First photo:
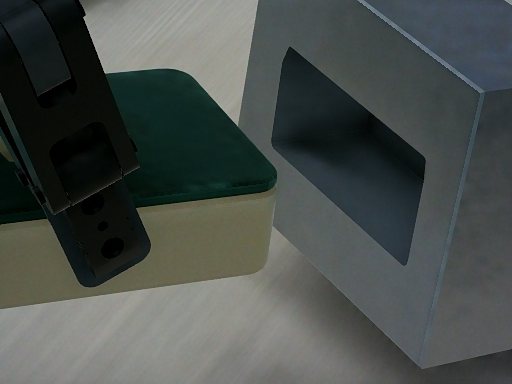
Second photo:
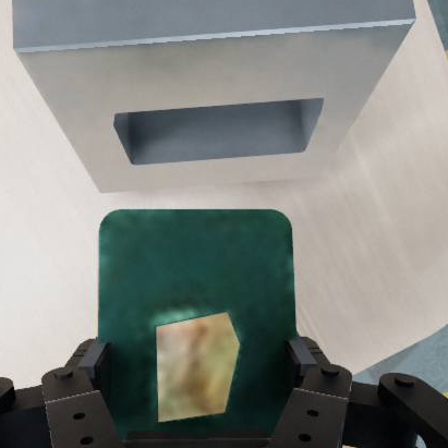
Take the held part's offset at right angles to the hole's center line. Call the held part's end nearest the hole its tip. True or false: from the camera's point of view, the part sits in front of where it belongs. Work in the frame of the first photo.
False
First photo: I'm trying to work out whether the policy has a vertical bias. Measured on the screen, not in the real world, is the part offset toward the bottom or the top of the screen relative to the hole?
Top
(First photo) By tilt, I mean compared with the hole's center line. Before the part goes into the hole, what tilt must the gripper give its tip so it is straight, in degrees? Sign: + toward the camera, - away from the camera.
-3°
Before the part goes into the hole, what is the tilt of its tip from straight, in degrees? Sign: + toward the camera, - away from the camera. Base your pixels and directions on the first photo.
+3°
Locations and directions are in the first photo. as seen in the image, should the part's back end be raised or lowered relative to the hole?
it should be lowered.
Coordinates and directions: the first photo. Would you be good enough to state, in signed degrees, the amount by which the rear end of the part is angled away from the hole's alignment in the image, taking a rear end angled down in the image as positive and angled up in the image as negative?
-2°
